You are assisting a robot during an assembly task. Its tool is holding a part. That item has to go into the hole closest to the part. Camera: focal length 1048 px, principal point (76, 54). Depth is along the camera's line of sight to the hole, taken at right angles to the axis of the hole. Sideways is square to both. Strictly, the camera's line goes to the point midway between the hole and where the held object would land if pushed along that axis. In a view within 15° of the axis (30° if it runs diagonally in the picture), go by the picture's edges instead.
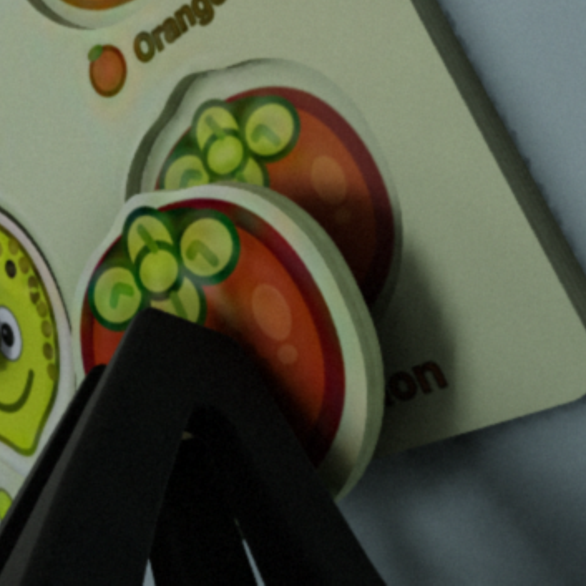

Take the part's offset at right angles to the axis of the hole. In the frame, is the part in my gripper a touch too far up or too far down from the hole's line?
down

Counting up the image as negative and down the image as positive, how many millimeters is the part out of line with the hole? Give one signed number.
+16.1 mm

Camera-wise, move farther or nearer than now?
Farther

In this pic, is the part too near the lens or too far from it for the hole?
Too near

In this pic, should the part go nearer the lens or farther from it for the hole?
Farther
